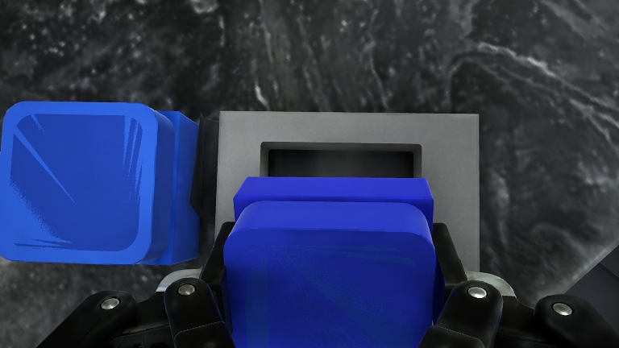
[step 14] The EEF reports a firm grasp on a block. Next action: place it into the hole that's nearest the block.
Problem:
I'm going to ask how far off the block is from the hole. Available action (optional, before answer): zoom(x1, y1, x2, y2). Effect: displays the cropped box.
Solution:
zoom(200, 38, 510, 348)
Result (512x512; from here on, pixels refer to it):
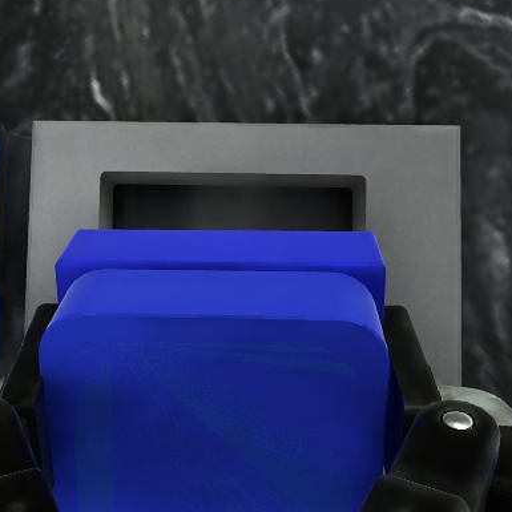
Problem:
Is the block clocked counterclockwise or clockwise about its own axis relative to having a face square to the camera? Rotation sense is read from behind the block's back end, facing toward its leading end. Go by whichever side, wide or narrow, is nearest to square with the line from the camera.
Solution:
counterclockwise
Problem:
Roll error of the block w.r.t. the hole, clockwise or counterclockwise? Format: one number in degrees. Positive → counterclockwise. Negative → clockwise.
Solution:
1
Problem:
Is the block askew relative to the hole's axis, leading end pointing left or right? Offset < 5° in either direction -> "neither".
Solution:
neither
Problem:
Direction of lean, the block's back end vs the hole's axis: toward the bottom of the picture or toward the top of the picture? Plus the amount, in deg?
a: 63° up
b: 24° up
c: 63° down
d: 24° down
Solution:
d
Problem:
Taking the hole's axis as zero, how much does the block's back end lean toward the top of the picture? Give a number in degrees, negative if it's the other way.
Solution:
-24
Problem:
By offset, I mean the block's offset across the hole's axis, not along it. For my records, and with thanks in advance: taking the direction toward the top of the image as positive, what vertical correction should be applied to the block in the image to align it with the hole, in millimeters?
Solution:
+12.6 mm
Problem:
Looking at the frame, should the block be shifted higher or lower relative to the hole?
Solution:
Higher
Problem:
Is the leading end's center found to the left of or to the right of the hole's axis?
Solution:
left
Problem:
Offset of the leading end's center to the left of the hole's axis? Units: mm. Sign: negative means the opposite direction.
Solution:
1.3
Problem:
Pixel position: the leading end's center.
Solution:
[223, 364]
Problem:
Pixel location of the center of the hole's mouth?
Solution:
[229, 306]
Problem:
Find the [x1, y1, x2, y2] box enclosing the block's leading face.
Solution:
[73, 228, 375, 489]
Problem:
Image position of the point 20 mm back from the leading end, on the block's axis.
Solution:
[218, 412]
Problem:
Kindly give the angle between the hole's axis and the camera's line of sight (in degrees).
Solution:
0°
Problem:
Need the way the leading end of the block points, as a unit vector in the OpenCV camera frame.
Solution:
[0.10, -0.33, 0.94]
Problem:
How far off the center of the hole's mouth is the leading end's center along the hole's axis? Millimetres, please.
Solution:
Can't tell exactly when looking along the axis: about 10 to 32 mm. A look from the side would settle it.
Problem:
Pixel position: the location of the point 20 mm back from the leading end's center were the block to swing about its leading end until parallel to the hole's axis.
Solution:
[222, 371]
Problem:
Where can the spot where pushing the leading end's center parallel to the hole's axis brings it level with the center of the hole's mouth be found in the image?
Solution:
[224, 359]
